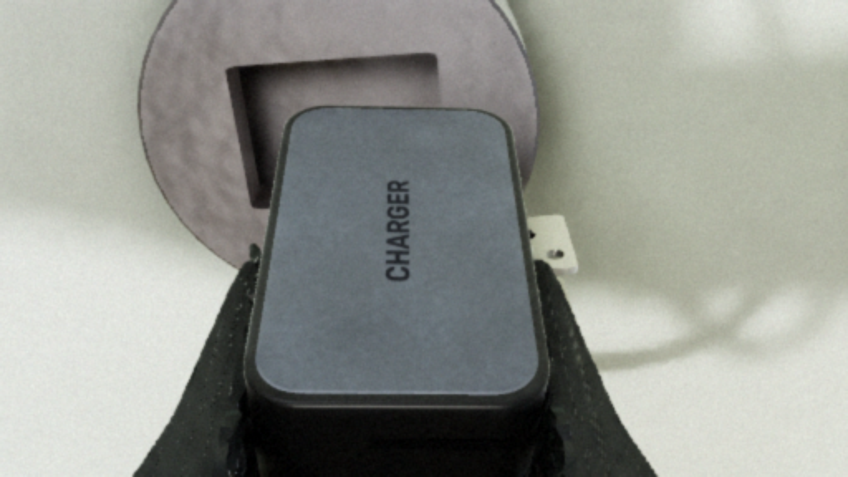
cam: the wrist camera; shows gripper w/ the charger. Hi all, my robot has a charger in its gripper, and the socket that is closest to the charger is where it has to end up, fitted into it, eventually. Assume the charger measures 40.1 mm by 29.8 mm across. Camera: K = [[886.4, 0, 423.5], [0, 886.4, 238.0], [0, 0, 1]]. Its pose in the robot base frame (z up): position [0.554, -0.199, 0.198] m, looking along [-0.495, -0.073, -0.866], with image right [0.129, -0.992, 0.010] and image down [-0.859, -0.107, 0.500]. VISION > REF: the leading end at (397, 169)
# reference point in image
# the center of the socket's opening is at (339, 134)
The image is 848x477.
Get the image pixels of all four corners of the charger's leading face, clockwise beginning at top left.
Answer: (304, 102), (492, 106), (479, 228), (312, 225)
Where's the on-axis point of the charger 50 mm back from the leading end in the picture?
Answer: (396, 376)
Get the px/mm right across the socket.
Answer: 4.8
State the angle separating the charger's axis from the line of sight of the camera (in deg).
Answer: 38°
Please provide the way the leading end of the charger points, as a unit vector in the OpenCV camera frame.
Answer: [-0.02, -0.67, 0.74]
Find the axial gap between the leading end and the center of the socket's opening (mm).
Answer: 20.8 mm
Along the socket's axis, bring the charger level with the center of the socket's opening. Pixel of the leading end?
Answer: (399, 126)
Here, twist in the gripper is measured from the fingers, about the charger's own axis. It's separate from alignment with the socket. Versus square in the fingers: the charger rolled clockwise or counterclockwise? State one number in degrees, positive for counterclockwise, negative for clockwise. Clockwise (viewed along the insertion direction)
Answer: -1
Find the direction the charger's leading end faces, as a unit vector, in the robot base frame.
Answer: [0.21, 0.04, -0.98]
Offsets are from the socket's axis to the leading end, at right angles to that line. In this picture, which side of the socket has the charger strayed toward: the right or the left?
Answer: It has strayed toward the right.
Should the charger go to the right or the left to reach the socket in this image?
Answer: The left
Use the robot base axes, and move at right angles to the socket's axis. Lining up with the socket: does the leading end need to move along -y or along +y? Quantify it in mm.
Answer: +y, 12.2 mm
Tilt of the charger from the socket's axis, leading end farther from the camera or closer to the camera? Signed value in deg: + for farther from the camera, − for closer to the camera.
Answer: -12
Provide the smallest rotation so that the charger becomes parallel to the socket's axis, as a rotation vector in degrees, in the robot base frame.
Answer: [-2, 12, 0]
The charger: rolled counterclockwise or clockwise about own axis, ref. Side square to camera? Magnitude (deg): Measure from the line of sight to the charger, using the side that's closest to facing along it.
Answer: clockwise, 1°
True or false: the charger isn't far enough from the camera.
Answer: True
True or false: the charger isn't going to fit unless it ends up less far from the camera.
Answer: False
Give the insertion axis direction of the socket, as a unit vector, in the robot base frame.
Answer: [0.00, 0.00, -1.00]
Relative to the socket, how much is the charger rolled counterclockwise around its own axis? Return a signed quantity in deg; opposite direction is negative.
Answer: -6
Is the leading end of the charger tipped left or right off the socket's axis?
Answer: left
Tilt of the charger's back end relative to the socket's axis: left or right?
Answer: right
